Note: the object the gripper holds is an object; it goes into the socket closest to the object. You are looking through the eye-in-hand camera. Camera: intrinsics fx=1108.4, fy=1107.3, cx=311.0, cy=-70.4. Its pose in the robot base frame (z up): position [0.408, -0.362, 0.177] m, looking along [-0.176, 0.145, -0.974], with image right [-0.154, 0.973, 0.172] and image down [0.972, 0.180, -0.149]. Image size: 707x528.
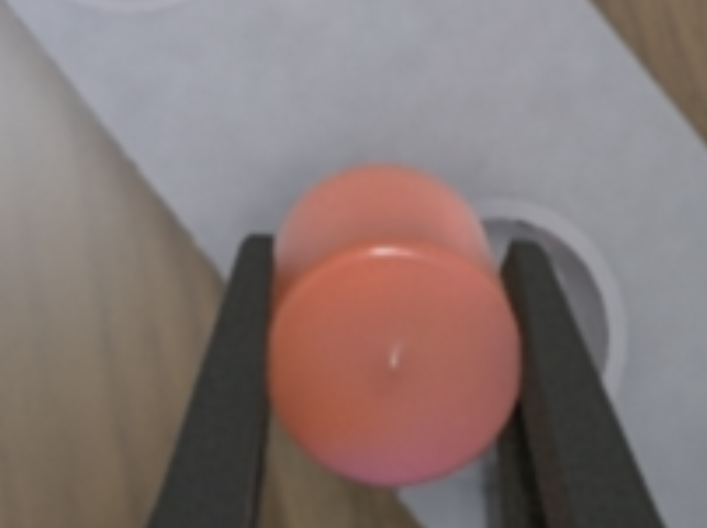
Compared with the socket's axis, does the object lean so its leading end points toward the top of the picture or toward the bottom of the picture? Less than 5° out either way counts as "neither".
Up
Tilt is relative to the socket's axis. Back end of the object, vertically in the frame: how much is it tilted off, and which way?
14°, down
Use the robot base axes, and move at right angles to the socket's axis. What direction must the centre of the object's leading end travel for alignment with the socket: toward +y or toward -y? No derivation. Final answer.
+y
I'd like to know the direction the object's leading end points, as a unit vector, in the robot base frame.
[-0.26, 0.14, -0.95]
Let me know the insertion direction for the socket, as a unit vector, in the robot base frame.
[0.00, 0.00, -1.00]
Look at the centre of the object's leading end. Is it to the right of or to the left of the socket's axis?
Left
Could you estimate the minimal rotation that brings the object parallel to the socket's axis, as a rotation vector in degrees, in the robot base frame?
[-8, -15, 0]
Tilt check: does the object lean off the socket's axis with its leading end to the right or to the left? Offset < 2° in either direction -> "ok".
Right
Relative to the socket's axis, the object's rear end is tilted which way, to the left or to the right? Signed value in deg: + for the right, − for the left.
-10
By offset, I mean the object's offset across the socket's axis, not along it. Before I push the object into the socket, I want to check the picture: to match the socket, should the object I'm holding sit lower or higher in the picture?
lower
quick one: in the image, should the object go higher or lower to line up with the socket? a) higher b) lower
b
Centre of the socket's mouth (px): (499, 337)
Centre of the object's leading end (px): (381, 270)
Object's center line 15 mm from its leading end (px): (388, 323)
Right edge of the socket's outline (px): (608, 333)
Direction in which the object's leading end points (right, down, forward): [0.01, -0.09, 1.00]
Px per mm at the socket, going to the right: 7.3
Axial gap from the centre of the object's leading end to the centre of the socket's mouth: 5.4 mm
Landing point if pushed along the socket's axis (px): (371, 263)
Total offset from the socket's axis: 19.6 mm
